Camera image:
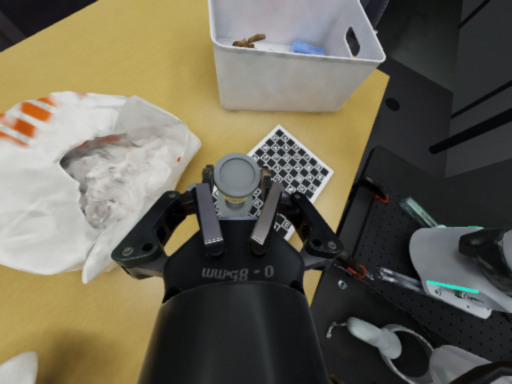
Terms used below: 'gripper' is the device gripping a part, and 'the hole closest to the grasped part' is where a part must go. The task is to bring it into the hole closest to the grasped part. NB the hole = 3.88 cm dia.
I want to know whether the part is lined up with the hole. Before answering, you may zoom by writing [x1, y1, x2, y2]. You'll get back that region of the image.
[190, 150, 290, 250]
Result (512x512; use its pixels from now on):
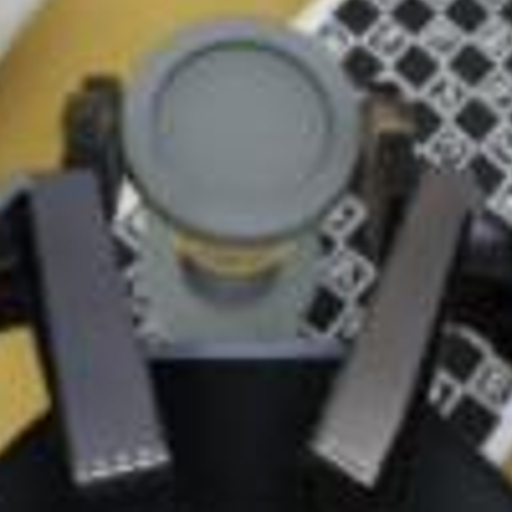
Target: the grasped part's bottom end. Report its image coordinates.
(235, 207)
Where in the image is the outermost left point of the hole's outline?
(179, 255)
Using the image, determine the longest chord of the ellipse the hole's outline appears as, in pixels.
102
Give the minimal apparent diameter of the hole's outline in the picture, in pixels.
98
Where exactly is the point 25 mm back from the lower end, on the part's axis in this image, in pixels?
(238, 174)
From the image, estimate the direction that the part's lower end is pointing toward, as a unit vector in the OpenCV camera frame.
[-0.14, 0.30, 0.94]
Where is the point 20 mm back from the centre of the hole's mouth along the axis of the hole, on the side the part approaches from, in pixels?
(233, 244)
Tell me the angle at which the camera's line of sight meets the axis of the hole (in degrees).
15
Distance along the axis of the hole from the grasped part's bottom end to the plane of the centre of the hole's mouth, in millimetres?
Unclear from nearly end-on: about 78 to 111 mm. A side view would help.
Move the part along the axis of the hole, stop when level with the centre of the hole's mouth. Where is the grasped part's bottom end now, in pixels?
(222, 291)
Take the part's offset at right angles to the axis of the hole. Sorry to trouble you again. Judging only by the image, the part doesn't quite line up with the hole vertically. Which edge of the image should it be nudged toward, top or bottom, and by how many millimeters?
Top, 13 mm
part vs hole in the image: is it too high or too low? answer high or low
low
